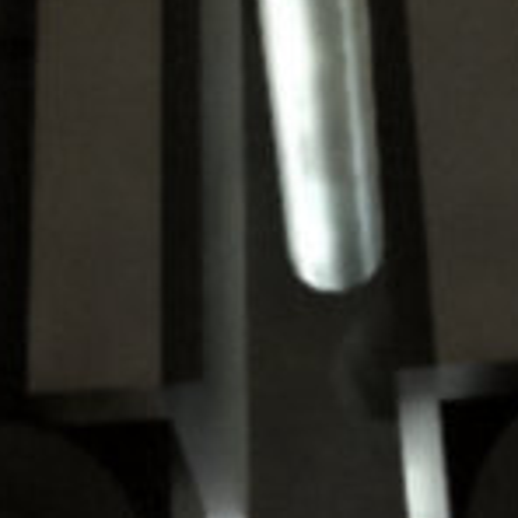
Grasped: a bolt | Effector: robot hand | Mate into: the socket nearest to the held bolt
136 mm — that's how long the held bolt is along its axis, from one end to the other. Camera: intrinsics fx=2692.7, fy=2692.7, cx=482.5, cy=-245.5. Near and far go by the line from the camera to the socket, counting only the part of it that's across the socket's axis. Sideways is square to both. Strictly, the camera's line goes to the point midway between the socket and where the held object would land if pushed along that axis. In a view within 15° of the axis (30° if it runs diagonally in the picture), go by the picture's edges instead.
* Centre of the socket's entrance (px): [393, 363]
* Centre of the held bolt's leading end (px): [336, 249]
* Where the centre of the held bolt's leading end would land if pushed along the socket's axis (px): [396, 384]

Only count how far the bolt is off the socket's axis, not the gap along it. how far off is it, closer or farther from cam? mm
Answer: closer, 1.5 mm

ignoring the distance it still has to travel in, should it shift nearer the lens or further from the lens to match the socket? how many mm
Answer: further from the lens, 1.5 mm

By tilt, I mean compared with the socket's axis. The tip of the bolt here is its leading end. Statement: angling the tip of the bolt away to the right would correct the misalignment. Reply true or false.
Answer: true

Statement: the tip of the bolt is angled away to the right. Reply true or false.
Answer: false
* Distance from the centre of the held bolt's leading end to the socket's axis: 1.6 mm
